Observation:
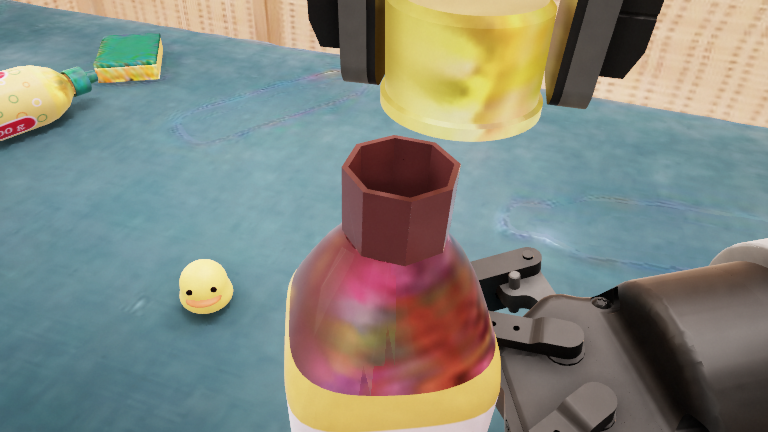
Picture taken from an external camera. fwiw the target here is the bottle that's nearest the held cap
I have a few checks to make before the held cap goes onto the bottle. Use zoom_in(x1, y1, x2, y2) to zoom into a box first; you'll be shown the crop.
zoom_in(270, 0, 650, 380)
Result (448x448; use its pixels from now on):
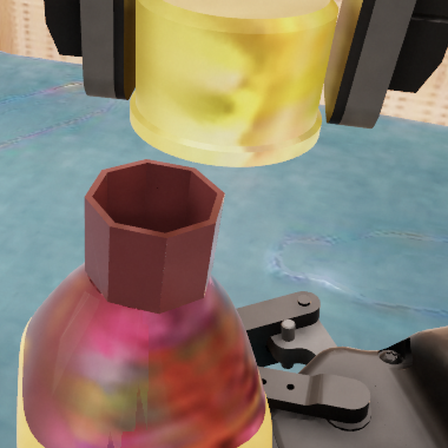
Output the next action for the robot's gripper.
Move the held cap 11 mm left. Then push it straight on.
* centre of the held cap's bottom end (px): (223,122)
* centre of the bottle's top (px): (155,194)
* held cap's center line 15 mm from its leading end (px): (233,38)
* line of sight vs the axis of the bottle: 57.3°
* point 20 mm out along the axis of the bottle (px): (163,98)
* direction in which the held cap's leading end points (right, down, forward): [-0.02, 0.78, 0.63]
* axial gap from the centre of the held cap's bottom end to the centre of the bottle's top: 17 mm
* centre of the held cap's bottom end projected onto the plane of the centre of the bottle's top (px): (211,200)
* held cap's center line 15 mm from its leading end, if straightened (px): (235,37)
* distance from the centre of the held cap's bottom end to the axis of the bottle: 11 mm
